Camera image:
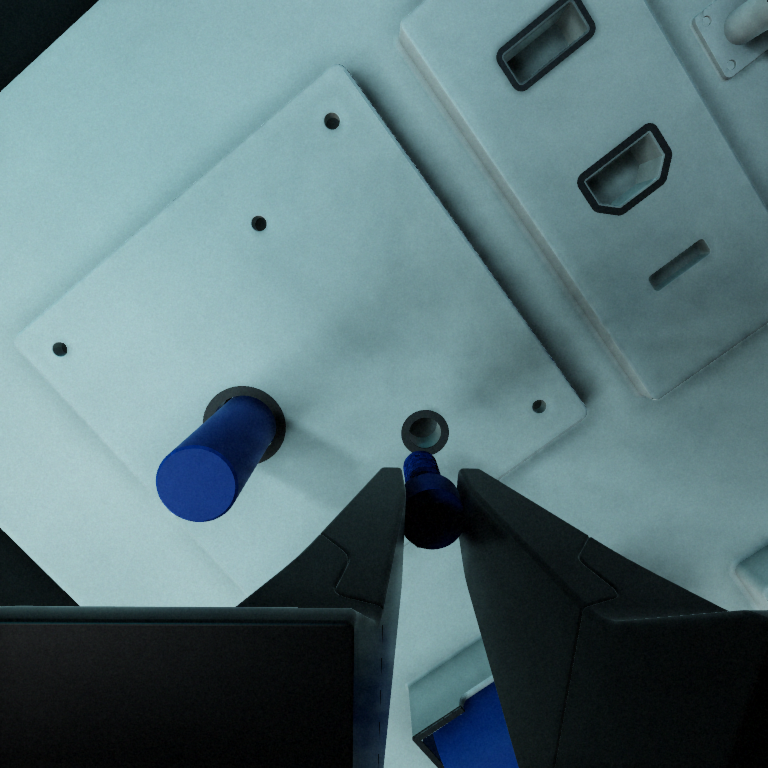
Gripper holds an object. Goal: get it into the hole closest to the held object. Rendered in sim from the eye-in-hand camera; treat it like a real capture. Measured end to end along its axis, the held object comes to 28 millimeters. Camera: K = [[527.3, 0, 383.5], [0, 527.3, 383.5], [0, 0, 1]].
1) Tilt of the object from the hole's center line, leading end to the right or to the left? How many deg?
0°
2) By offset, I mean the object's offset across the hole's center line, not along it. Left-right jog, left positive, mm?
-3.6 mm
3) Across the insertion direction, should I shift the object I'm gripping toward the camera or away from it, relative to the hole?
I should shift it toward the camera.
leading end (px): (419, 465)
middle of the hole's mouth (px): (425, 433)
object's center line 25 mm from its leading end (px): (431, 512)
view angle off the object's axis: 21°
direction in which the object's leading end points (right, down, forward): [-0.02, -0.21, 0.98]
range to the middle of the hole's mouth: 14.5 cm
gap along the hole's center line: 18.2 mm
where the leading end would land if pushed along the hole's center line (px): (414, 441)
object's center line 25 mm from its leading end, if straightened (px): (430, 511)
